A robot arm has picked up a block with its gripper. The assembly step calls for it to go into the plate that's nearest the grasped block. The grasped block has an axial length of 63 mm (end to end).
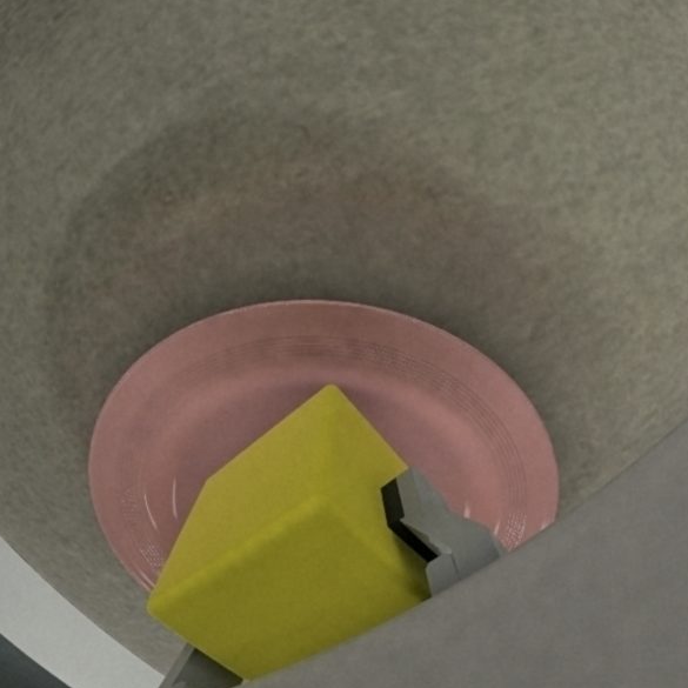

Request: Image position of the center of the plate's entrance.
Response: [317, 544]
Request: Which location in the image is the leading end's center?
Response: [323, 493]
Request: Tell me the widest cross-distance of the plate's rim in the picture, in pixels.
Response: 458
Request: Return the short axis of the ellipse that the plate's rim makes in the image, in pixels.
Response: 345
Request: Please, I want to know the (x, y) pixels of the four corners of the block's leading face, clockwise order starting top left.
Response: [206, 479], [332, 380], [440, 502], [317, 578]
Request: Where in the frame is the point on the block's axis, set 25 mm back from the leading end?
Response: [319, 539]
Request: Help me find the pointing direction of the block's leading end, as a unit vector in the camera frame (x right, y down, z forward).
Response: [0.02, -0.36, 0.93]
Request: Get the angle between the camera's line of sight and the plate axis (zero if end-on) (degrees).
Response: 47
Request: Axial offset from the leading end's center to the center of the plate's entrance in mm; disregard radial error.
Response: 7.4 mm
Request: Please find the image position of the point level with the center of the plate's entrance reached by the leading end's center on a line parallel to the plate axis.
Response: [324, 480]
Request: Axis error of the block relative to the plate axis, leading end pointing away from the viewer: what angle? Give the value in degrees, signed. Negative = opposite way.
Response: 6
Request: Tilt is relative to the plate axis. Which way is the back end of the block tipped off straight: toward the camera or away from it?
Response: The back end is tipped toward the camera.
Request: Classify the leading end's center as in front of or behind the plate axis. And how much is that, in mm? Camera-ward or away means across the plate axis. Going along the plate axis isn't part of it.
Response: 34.1 mm in front
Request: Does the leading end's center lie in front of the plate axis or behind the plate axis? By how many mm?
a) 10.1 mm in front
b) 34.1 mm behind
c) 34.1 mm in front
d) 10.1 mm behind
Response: c
